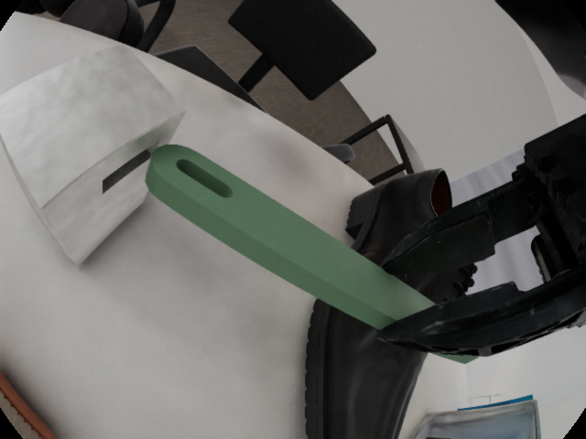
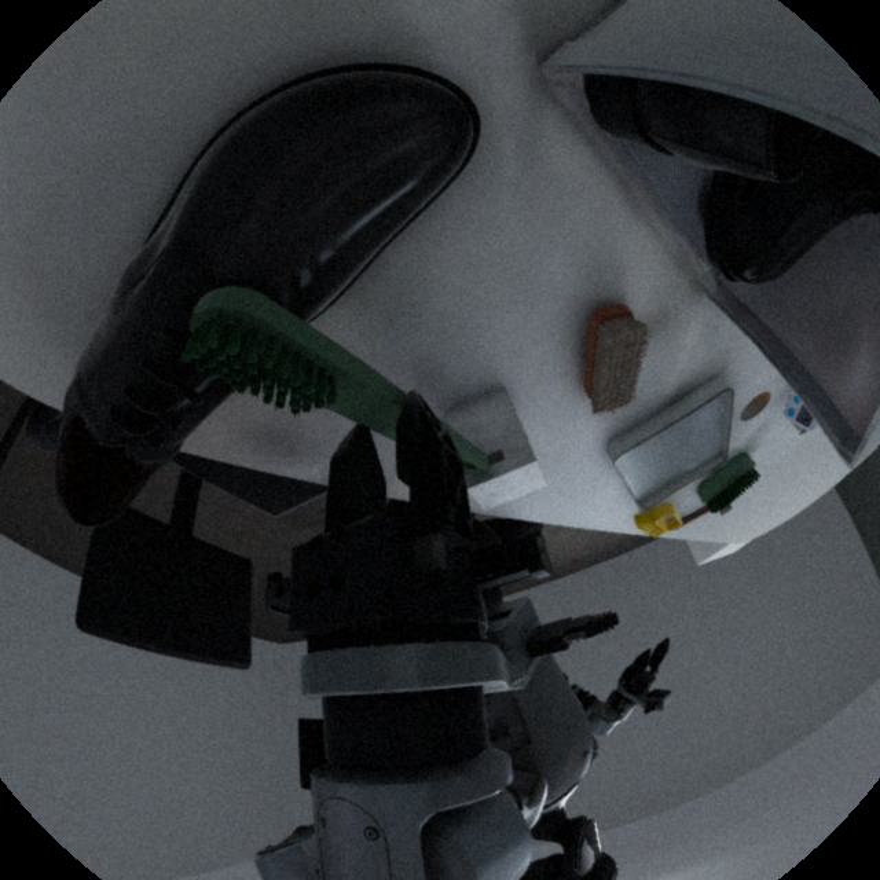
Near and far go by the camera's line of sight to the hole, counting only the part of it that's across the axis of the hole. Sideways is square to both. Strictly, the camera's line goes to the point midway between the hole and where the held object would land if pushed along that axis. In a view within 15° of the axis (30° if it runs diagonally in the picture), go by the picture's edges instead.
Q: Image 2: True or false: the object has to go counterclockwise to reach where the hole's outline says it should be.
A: True.
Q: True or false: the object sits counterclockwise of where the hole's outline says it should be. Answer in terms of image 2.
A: False.
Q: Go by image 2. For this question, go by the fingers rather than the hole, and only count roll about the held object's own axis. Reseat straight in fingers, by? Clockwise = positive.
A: -15°
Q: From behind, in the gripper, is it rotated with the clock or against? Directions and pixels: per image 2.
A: with
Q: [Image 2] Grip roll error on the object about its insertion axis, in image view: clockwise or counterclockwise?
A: clockwise
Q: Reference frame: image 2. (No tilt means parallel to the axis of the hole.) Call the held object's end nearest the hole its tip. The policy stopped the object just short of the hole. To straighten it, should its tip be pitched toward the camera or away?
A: Its tip should be pitched toward the camera.
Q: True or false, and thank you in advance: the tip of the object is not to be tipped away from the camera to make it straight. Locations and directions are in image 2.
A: True
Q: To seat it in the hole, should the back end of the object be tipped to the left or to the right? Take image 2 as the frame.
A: right
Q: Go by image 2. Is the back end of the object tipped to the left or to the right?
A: left
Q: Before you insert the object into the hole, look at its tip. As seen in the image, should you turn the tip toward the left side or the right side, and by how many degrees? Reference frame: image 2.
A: The left side, 11 degrees
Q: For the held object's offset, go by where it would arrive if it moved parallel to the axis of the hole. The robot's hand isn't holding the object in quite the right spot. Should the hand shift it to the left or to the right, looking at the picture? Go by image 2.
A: It should shift it to the right.
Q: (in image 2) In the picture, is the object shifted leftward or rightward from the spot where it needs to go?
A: It's shifted leftward.
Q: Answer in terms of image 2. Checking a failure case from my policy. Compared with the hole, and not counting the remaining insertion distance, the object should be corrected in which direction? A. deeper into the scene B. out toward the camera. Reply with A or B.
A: A
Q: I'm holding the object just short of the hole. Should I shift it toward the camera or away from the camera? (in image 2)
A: I should shift it away from the camera.
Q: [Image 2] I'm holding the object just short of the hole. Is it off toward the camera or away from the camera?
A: It's off toward the camera.
